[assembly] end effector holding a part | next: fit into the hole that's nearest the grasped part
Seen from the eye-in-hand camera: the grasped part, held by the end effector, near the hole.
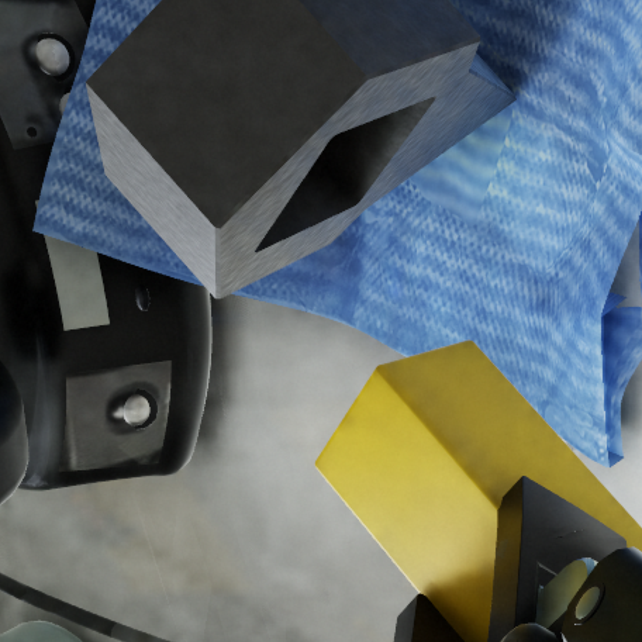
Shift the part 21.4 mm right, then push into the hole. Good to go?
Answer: No. Swing the part's rear end 14° away from the camera, pivoting on its leading end. Turn it 5° counterclockwise, as seen from its rear end. Then make that move, and guide it straight in.
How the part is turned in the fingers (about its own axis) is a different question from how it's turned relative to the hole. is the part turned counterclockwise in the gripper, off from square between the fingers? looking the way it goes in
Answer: yes
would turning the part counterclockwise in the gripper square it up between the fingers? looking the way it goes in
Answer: no
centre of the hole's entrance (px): x=346, y=173
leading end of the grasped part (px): x=392, y=399
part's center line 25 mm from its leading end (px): x=479, y=500
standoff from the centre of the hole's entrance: 36.9 mm
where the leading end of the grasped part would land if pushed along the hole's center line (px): x=258, y=249
